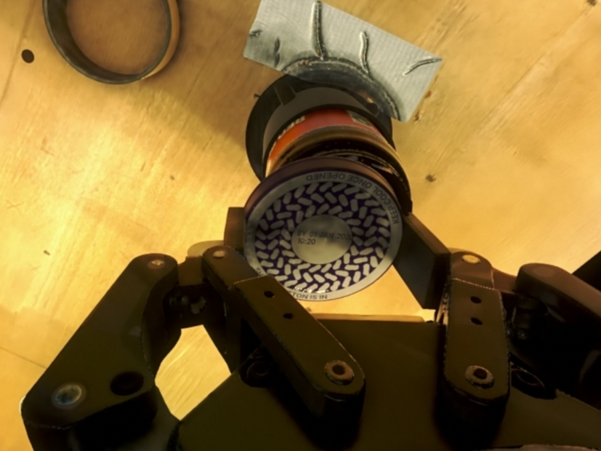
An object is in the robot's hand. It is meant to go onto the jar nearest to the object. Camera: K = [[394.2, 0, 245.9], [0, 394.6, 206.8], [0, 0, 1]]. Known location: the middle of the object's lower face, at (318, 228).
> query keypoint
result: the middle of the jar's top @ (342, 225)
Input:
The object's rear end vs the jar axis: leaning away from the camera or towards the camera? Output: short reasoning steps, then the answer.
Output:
Leading end at (318, 228)
10 mm back along its center line: (322, 242)
If it were straight, that would be at (320, 240)
The difference has a component of 2.4 px away from the camera
At about 2.21 px/mm, that's 2.4 / 2.21 = 1.1 mm
Its rear end leans asin(1.1 / 10) = 6° that way, so its leading end points towards the camera
=> away
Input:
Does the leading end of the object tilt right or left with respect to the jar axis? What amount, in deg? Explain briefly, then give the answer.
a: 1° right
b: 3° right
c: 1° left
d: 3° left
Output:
Leading end at (318, 228)
10 mm back along its center line: (322, 242)
If it were straight, that would be at (320, 240)
The difference has a component of 1.2 px right
At about 2.57 px/mm, that's 1.2 / 2.57 = 0.5 mm
Its rear end leans asin(0.5 / 10) = 3° that way, so its leading end points left
=> d
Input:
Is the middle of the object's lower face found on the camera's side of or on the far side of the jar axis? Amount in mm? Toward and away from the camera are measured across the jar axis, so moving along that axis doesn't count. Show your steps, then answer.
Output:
Leading end at (318, 228), jar at (342, 225)
Gap along the axis ≈ 7.3 mm
Pushed straight on, it lands at (317, 220)
Its miss has a component of 9.6 px towards the camera
Scale that way ≈ 2.05 px/mm
Offset = 9.6 / 2.05 = 4.7 mm
=> camera's side, 4.7 mm
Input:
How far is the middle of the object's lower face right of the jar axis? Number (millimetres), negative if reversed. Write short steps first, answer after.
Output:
Leading end at (318, 228), jar at (342, 225)
Gap along the axis ≈ 7.3 mm
Pushed straight on, it lands at (317, 220)
Its miss has a component of 24.0 px left
Scale that way ≈ 2.35 px/mm
Offset = 24.0 / 2.35 = 10.2 mm
=> -10.2
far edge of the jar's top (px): (354, 280)
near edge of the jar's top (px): (329, 161)
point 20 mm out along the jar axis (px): (349, 249)
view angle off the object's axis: 35°
